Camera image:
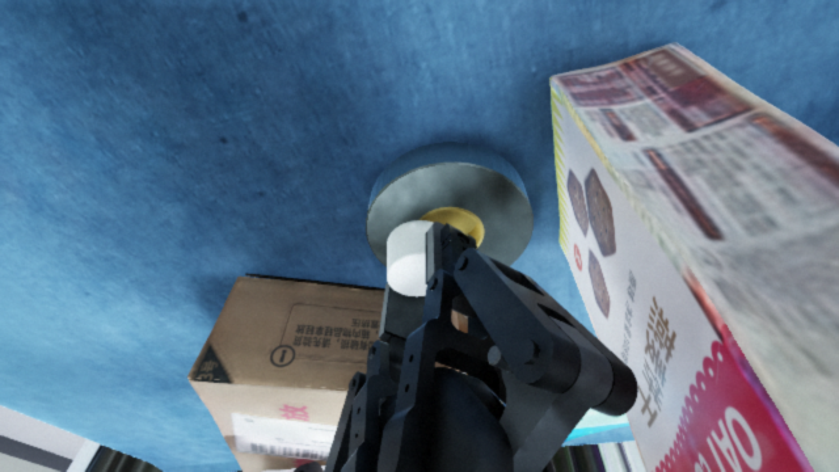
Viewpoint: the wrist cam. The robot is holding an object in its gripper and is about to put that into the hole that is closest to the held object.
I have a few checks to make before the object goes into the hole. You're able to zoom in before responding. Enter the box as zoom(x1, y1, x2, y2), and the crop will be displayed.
zoom(300, 120, 540, 360)
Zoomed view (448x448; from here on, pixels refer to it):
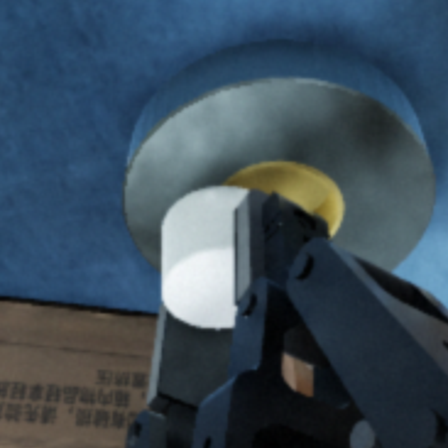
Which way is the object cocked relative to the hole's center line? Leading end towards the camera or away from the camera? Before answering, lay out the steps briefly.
Leading end at (218, 225)
20 mm back along its center line: (226, 281)
If it were straight, that would be at (216, 279)
The difference has a component of 2.6 px away from the camera
At about 2.59 px/mm, that's 2.6 / 2.59 = 1.0 mm
Its tail end leans asin(1.0 / 20) = 3° that way, so its leading end points towards the camera
Final answer: Towards
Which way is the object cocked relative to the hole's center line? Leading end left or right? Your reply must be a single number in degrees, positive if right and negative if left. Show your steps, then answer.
Leading end at (218, 225)
20 mm back along its center line: (226, 281)
If it were straight, that would be at (216, 279)
The difference has a component of 9.7 px right
At about 3.88 px/mm, that's 9.7 / 3.88 = 2.5 mm
Its tail end leans asin(2.5 / 20) = 7° that way, so its leading end points left
Final answer: -7
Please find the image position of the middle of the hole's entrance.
(277, 213)
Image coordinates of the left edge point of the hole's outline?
(216, 213)
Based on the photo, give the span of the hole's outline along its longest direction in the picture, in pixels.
122
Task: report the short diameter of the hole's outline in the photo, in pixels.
89
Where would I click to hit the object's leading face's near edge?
(216, 184)
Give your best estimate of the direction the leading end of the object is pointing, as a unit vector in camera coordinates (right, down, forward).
[-0.11, -0.71, 0.69]
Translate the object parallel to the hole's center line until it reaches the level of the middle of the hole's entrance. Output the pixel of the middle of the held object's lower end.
(218, 214)
